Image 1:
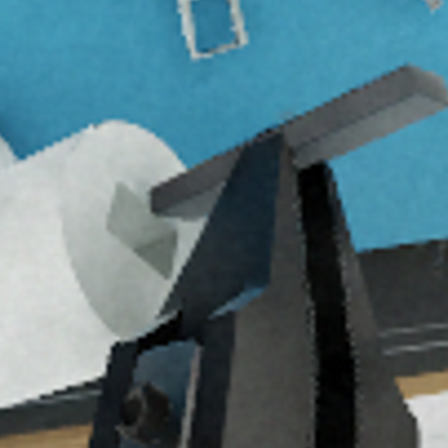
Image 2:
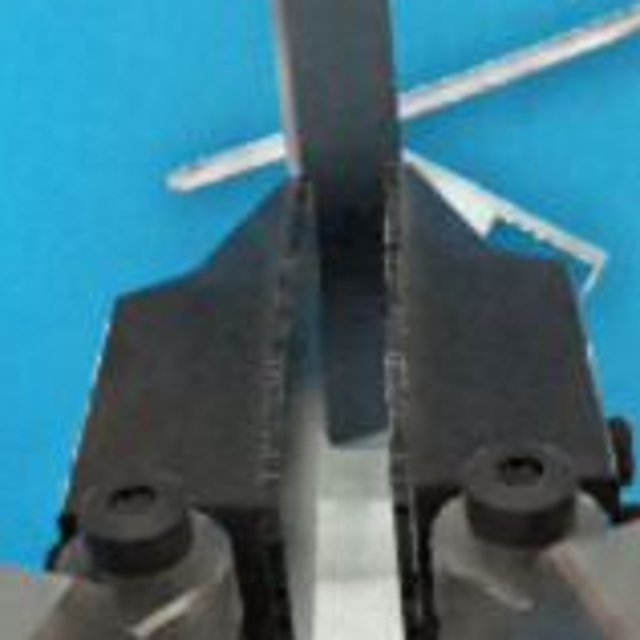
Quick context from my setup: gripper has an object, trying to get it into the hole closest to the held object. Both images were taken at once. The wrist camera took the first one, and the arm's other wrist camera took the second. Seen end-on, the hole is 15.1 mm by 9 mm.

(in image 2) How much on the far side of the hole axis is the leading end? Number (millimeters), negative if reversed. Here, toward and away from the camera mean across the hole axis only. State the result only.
+4.9

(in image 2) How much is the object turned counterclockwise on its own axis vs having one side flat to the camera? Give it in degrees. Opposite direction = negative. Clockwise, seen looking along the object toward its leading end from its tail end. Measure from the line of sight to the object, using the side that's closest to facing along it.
+19.8

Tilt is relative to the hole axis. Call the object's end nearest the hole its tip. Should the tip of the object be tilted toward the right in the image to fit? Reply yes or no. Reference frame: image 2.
no

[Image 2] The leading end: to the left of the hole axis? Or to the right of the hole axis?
right

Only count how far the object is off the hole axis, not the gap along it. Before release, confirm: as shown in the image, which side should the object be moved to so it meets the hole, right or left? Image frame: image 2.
Left

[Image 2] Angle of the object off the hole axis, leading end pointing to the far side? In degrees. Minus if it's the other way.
+0.6

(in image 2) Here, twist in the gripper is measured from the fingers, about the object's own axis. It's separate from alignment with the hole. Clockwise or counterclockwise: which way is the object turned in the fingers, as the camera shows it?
counterclockwise

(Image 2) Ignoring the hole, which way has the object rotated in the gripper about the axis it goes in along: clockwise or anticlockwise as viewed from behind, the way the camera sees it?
anticlockwise

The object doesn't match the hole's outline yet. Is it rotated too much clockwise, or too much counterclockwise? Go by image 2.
It's rotated too much counterclockwise.

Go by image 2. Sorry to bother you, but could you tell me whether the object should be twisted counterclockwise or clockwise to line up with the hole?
Clockwise

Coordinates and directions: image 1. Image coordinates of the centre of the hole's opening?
[143, 230]

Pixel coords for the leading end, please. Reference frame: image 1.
[169, 206]

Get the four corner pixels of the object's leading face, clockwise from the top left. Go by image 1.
[144, 188], [189, 196], [193, 223], [148, 216]

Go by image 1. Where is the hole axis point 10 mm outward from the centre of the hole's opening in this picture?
[192, 210]

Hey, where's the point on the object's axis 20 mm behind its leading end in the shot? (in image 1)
[264, 161]

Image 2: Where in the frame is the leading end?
[370, 425]

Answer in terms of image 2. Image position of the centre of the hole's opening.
[345, 473]

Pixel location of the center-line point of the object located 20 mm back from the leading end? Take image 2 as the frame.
[351, 242]

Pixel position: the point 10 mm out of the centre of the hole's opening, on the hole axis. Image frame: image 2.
[342, 383]

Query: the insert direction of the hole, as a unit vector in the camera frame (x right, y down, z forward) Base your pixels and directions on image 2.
[0.05, 0.91, 0.42]

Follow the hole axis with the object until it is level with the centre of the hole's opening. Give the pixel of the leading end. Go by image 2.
[371, 446]

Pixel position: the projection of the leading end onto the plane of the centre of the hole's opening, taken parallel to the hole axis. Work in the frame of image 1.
[158, 210]

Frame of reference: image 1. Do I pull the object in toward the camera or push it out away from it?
Pull it in toward the camera, 5.2 mm.

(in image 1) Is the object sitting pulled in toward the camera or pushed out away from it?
Pushed out away from the camera, 5.2 mm.
